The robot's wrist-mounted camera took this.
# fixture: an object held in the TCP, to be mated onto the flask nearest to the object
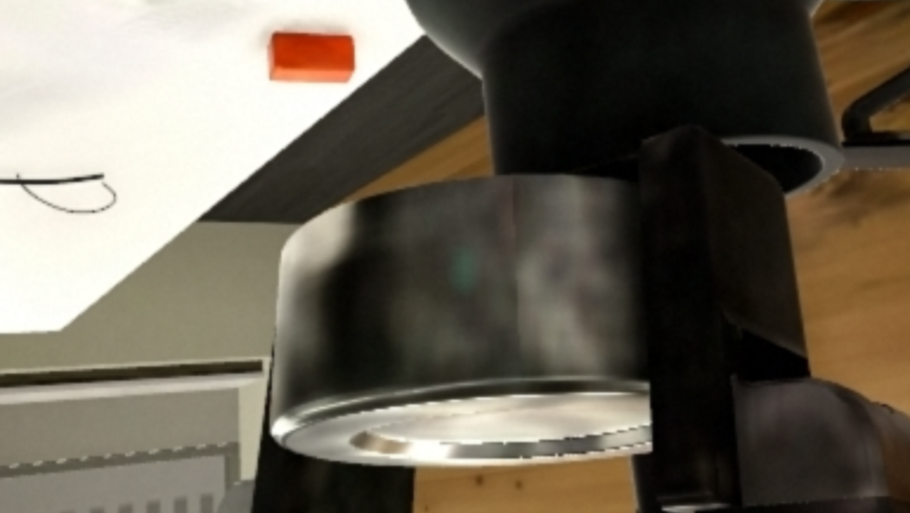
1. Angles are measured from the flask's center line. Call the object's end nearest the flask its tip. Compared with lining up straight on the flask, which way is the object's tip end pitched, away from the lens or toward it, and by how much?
Away from the lens, 7°
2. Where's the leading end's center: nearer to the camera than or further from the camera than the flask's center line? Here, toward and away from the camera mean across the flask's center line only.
Nearer
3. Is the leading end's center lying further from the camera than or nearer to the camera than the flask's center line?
Nearer
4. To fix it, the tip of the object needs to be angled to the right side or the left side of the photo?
It needs to be angled to the left side.
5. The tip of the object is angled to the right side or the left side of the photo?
It is angled to the right side.
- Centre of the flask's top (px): (668, 193)
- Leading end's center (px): (510, 257)
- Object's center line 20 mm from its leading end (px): (516, 420)
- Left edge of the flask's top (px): (497, 218)
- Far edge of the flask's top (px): (662, 229)
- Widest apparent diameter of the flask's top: 351 px
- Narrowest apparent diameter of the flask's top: 82 px
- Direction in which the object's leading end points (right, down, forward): [-0.05, -0.89, 0.45]
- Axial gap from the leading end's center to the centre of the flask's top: 8.1 mm
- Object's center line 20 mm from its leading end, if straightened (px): (529, 421)
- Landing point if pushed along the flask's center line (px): (502, 195)
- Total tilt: 8°
